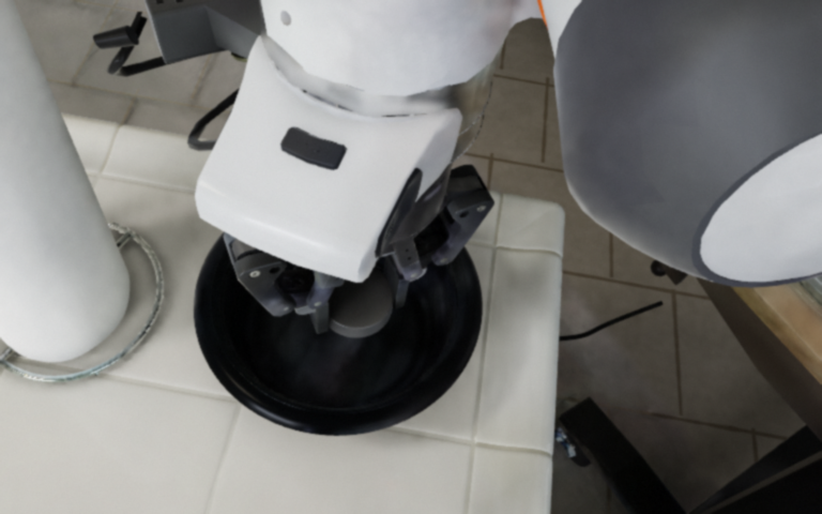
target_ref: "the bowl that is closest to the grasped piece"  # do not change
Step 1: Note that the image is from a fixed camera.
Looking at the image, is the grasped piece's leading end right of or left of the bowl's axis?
Right

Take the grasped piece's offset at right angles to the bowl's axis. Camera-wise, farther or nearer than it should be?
Nearer

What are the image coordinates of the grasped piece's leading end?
(355, 304)

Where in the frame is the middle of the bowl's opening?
(340, 290)

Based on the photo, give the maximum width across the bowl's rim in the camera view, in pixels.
246 px

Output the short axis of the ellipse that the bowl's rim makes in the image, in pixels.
215 px

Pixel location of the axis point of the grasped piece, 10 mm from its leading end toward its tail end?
(356, 297)

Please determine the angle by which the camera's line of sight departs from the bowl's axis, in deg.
28.7°

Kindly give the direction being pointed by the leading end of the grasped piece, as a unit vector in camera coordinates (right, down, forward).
[-0.10, 0.52, 0.85]

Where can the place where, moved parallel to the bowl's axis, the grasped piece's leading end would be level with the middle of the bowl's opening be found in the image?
(355, 306)
